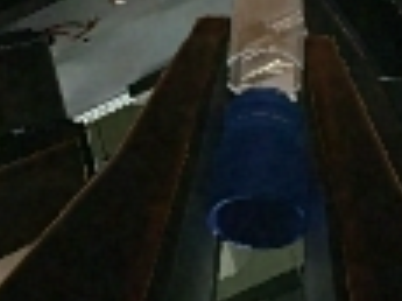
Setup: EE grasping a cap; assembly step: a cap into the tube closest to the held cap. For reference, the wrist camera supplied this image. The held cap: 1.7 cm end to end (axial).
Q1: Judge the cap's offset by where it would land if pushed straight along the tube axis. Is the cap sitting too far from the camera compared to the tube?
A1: Yes
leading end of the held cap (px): (263, 106)
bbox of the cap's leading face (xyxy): [226, 82, 300, 130]
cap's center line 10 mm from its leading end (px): (260, 171)
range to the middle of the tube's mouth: 9.6 cm
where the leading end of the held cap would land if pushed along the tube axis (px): (264, 84)
